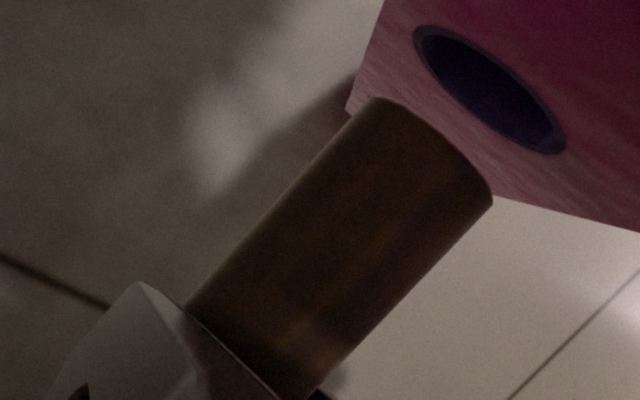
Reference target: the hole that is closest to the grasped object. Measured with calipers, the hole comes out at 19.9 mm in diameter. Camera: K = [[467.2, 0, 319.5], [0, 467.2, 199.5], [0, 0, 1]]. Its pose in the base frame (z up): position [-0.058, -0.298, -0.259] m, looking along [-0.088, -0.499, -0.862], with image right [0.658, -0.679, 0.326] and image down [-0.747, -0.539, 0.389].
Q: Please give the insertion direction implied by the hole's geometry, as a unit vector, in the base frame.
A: [1.00, 0.00, 0.00]
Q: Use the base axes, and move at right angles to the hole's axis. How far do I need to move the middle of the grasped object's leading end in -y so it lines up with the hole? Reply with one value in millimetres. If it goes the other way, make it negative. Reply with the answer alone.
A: 2
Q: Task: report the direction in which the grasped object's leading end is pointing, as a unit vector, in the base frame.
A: [1.00, -0.02, 0.00]
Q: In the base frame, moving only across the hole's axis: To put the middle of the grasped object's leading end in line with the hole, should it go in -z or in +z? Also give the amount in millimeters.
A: 2 mm -z
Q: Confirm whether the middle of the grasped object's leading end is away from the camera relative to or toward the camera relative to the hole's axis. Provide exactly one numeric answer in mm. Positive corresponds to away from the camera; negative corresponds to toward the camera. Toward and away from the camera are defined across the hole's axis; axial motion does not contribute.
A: -3
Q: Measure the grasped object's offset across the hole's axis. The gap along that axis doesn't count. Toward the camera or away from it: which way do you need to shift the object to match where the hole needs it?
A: Away
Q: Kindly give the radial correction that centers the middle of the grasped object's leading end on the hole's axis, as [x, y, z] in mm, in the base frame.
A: [0.0, -1.6, -1.9]
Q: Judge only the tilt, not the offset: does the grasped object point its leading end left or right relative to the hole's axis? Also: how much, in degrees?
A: 1° right
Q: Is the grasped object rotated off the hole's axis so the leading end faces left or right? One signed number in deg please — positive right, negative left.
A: 1
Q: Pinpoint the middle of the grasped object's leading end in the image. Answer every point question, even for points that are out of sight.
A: (434,145)
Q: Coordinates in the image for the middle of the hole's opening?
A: (483,92)
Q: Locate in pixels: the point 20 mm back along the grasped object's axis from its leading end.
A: (321,267)
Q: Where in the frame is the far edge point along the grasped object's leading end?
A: (426,154)
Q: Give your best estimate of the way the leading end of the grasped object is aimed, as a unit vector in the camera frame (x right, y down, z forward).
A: [0.67, -0.74, -0.08]
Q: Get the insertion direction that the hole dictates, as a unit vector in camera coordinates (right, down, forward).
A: [0.66, -0.75, -0.09]
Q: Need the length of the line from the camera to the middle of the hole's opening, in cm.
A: 6.2 cm
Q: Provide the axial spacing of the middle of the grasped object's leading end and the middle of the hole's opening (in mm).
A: 9
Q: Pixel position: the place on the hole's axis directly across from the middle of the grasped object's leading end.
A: (432,149)
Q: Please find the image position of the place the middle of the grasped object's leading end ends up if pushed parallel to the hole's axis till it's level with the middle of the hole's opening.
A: (486,87)
